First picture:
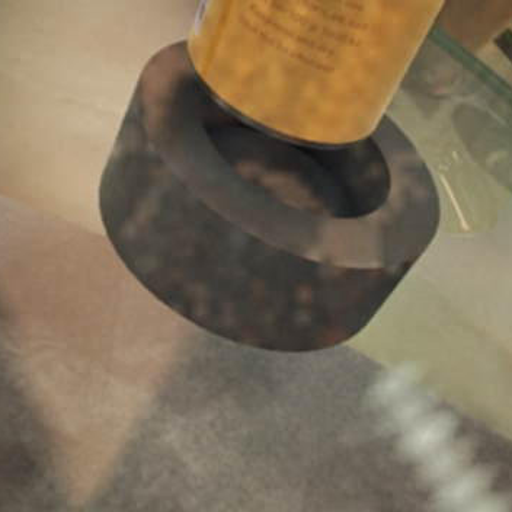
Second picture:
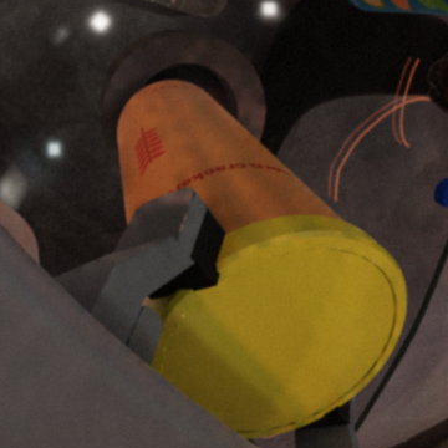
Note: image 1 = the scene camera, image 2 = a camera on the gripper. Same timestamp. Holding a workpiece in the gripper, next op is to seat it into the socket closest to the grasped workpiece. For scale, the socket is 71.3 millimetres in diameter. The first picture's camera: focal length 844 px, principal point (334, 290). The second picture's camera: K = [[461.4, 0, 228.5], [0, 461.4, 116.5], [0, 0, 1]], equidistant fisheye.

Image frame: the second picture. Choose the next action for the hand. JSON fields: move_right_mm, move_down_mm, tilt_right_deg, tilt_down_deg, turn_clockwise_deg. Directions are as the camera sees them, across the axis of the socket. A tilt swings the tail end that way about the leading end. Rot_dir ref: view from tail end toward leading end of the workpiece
{"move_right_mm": 13.9, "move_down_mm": -5.7, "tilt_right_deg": 3, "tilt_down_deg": -2, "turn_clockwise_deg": 0}
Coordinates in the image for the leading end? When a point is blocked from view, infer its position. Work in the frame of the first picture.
(283, 84)
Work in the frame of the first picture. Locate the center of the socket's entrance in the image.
(299, 141)
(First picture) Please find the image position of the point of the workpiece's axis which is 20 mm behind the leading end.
(306, 32)
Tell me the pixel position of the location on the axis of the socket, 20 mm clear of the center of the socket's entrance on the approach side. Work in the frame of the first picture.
(325, 96)
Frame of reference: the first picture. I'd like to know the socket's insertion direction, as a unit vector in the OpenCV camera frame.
[-0.45, 0.64, 0.63]
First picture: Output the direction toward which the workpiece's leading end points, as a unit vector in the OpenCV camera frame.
[-0.40, 0.67, 0.62]
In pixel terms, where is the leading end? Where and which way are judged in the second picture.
(170, 131)
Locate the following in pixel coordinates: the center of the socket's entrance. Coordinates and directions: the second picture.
(187, 117)
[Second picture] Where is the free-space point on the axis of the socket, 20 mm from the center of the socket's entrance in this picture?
(194, 124)
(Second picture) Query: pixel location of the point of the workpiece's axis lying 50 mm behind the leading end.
(183, 158)
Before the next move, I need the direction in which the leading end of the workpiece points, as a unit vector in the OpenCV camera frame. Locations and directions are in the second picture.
[-0.26, -0.25, 0.93]
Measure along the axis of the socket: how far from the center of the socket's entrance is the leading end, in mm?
12.9 mm
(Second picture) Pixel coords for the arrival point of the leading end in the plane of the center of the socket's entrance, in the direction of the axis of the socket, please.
(166, 127)
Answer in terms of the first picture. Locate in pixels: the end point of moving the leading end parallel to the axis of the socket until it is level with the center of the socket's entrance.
(268, 113)
